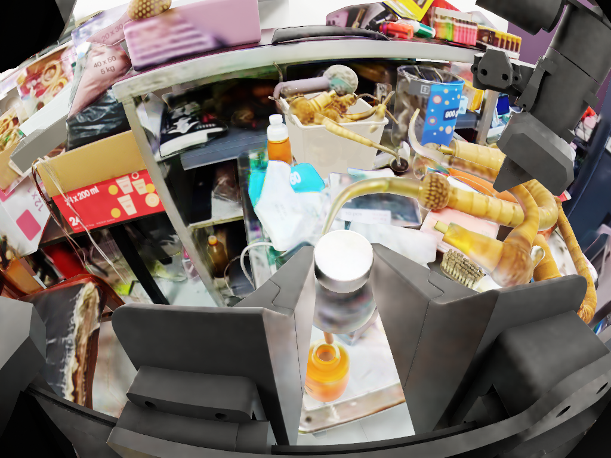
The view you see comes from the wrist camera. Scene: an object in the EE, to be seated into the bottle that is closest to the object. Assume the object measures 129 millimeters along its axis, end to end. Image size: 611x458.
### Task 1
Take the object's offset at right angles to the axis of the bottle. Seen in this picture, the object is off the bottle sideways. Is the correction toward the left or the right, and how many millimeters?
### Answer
Toward the left, 2.2 mm

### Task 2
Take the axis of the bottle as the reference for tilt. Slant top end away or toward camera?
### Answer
away

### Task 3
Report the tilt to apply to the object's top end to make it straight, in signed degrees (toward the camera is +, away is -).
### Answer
-8°

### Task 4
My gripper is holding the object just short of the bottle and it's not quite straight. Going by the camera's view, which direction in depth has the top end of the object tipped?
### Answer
Toward the camera

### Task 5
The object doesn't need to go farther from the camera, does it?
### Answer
No, it doesn't.

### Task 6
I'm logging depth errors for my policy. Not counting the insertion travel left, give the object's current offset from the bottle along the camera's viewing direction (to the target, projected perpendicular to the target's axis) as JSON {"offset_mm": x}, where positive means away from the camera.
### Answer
{"offset_mm": 7.5}

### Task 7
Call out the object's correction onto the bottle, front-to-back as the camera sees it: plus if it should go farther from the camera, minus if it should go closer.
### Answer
-7.5 mm
